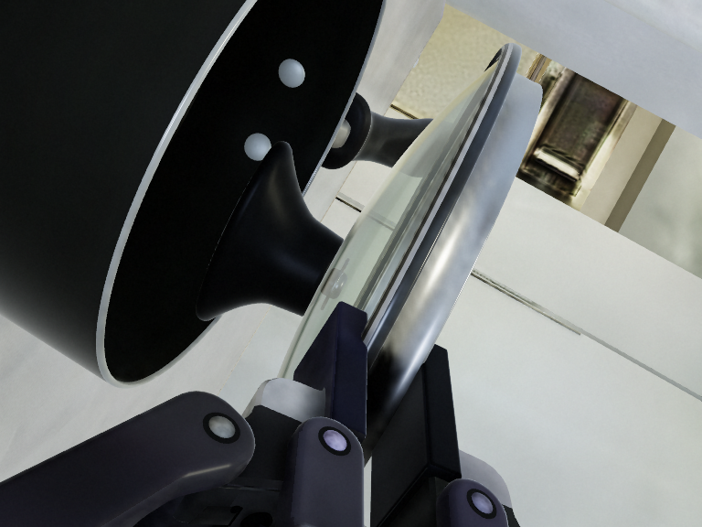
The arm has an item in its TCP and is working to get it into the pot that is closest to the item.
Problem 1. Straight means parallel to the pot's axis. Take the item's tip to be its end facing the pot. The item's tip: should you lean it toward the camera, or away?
away
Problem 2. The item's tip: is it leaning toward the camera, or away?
toward
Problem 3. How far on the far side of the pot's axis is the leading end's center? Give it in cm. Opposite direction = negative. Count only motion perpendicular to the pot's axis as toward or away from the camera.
-0.61
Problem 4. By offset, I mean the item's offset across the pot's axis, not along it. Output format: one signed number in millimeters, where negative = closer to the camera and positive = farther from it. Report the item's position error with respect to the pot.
-6.1
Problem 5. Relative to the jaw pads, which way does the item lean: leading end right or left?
left
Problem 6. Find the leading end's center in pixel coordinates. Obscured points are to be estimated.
[229, 227]
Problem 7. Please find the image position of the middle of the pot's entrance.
[266, 162]
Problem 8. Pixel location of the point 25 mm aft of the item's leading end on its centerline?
[301, 265]
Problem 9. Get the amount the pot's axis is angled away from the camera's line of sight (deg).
75.5
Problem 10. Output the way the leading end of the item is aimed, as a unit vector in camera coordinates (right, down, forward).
[-0.88, -0.47, 0.00]
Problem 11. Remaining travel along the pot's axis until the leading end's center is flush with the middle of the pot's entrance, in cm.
0.14 cm
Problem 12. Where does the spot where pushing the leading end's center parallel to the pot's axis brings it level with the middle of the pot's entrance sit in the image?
[225, 225]
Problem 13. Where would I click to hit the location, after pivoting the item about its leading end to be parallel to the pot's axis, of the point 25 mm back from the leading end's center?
[299, 267]
